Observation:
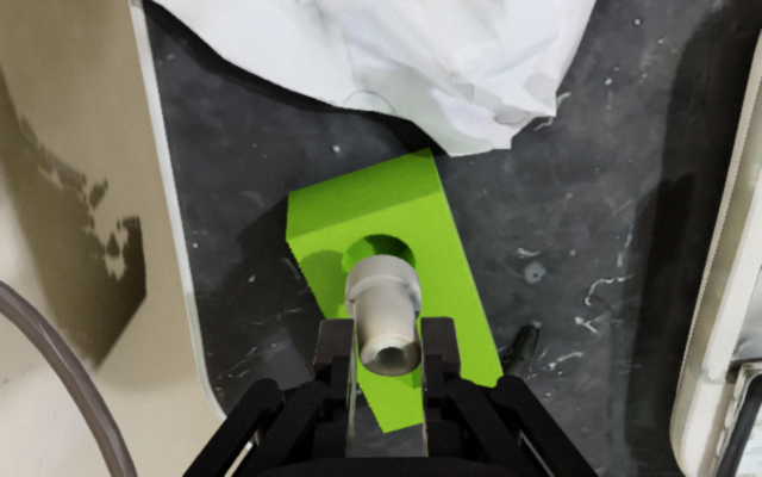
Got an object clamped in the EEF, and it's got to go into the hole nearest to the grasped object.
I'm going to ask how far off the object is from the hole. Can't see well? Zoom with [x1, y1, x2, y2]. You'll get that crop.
[270, 80, 550, 360]
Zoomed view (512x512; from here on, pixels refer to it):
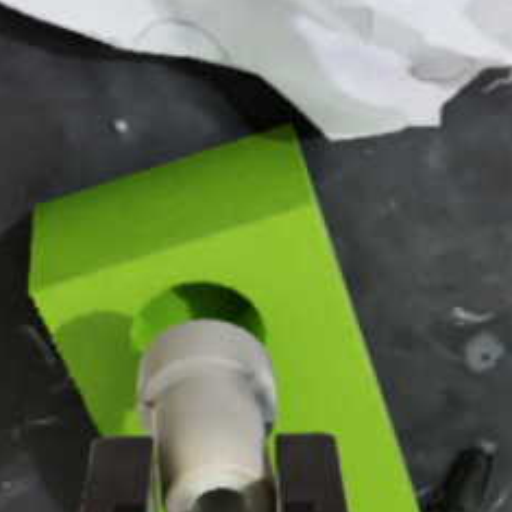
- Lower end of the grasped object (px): (206, 373)
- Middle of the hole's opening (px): (198, 339)
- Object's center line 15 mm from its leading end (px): (205, 441)
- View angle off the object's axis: 39 degrees
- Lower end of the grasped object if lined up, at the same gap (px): (206, 420)
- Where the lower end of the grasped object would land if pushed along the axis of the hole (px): (197, 293)

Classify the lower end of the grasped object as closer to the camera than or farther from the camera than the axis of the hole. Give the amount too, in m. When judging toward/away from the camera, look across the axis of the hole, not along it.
0.009 m closer

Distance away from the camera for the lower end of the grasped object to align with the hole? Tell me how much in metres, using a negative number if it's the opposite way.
+0.009

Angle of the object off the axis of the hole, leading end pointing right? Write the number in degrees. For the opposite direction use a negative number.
+4

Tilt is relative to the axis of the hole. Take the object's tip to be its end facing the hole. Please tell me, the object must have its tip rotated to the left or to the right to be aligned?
To the left.
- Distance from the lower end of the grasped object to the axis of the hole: 0.009 m
